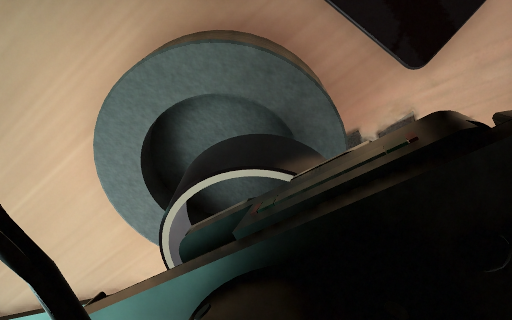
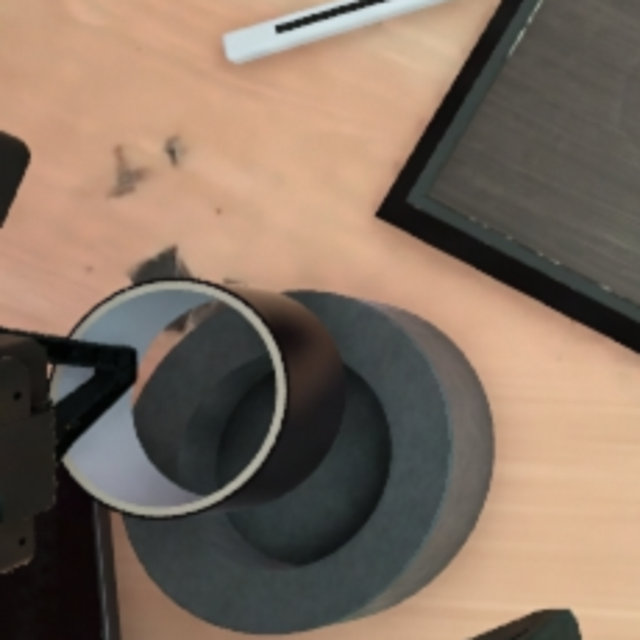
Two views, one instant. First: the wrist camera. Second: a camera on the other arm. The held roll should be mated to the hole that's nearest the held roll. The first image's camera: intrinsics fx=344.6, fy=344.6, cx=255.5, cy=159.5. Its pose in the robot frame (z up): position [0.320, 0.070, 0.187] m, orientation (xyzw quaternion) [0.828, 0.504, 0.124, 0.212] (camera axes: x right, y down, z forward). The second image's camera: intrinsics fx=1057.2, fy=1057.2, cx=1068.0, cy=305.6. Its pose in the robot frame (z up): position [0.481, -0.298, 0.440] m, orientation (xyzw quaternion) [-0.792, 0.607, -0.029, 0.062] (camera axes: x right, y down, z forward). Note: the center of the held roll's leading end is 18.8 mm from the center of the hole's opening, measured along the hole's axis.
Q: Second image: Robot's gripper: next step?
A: Tilt the held roll's tail end 3° toward the top of the picture and 2° away from the viewer, pivoting on its leading end. Move the held roll 23.2 mm toward the bottom of the picture and 7.9 mm toward the viewer. Then guide it straight in.
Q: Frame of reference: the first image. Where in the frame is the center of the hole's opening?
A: [221, 171]
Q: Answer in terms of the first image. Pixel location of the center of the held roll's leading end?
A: [261, 211]
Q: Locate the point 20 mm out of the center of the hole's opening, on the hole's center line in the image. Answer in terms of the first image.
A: [217, 192]
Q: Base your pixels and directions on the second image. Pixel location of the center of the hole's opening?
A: [284, 459]
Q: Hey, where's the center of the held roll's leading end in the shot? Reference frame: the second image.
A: [233, 397]
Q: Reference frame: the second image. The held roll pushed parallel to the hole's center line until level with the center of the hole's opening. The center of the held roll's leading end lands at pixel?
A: [272, 399]
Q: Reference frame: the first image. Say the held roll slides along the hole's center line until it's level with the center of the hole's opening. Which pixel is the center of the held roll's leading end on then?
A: [261, 190]
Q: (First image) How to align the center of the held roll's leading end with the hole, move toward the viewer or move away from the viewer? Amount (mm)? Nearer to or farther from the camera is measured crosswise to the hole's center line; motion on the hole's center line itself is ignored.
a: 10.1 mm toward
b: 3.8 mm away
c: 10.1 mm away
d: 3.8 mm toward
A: a
